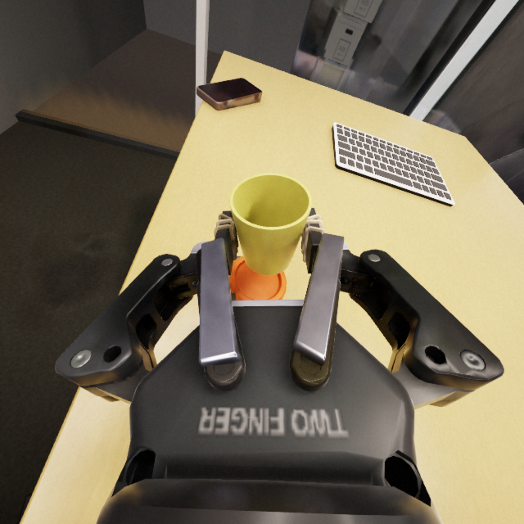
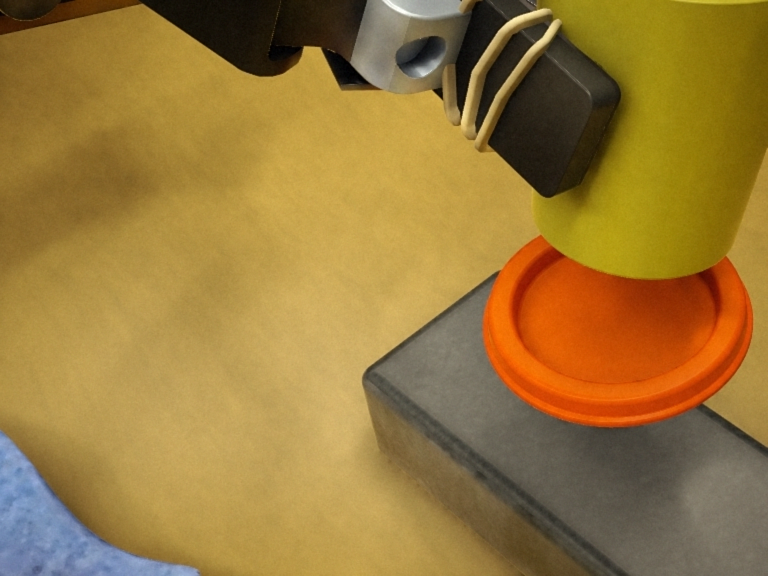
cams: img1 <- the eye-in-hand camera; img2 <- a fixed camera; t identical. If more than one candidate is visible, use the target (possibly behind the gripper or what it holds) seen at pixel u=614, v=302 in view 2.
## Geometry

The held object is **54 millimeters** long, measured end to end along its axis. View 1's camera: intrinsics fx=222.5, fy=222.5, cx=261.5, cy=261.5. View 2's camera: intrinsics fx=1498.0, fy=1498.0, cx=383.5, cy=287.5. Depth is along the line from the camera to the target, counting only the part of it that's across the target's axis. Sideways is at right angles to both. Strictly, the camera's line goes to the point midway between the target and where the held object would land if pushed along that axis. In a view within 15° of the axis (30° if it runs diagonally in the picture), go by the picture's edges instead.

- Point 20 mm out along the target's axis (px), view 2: (610, 228)
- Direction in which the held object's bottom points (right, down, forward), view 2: [-0.05, 0.79, 0.61]
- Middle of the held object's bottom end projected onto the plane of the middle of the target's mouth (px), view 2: (636, 318)
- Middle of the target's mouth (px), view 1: (258, 277)
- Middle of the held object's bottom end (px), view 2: (632, 220)
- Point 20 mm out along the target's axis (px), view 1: (265, 265)
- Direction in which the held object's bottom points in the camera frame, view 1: [-0.01, 0.55, 0.84]
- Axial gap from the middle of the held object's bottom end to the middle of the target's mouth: 26 mm
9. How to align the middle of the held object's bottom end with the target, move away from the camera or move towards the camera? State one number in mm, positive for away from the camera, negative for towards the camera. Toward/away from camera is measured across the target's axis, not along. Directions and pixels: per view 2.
4
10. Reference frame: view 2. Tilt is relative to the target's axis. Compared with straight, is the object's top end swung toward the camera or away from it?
The top end is swung away from the camera.
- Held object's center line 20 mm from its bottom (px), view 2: (650, 123)
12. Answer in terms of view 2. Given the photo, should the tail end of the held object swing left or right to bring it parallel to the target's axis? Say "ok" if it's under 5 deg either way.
Left
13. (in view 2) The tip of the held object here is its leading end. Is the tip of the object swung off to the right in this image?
No.
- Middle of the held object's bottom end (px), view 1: (267, 254)
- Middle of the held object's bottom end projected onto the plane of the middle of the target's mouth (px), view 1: (259, 271)
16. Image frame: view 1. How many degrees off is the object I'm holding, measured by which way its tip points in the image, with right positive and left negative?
14°
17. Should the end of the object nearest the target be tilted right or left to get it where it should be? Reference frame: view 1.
left
